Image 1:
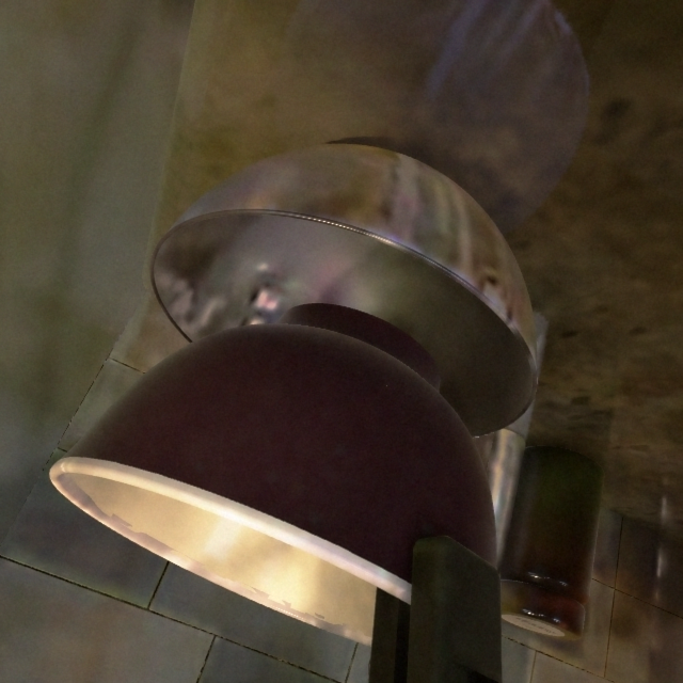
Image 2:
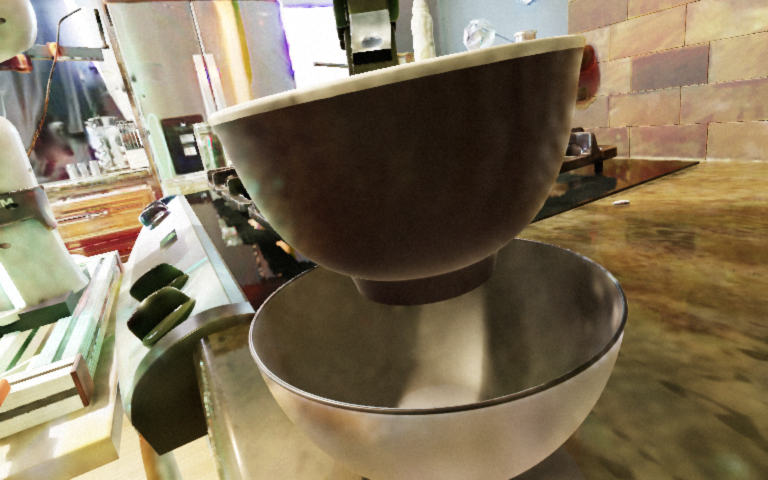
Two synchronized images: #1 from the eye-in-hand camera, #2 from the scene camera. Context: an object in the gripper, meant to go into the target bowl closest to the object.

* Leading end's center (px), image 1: (356, 357)
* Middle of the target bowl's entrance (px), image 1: (334, 350)
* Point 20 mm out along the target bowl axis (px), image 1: (312, 407)
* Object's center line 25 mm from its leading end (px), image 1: (326, 430)
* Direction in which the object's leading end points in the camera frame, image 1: [0.35, -0.80, 0.48]
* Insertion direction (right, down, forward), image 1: [0.31, -0.83, 0.46]
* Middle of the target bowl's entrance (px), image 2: (426, 289)
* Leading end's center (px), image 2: (424, 271)
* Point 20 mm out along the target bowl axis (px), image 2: (419, 235)
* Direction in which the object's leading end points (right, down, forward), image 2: [0.19, 0.93, 0.31]
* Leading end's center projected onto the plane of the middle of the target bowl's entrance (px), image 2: (425, 278)
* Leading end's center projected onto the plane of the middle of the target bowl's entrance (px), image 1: (359, 349)
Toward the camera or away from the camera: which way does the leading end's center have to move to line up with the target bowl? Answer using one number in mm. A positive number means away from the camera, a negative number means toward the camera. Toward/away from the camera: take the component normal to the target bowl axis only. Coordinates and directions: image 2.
-9.8
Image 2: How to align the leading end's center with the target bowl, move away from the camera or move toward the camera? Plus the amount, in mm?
9.8 mm toward
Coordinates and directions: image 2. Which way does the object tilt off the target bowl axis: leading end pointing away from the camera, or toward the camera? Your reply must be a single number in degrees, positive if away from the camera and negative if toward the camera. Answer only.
1
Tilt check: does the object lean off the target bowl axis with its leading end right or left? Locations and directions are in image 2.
Right
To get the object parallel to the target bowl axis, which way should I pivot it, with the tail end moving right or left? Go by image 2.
Right
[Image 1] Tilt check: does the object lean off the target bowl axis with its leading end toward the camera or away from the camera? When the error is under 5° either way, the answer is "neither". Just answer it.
neither
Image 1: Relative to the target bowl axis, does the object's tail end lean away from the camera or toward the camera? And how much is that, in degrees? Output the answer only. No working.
1° toward
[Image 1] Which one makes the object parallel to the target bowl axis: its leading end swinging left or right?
Left
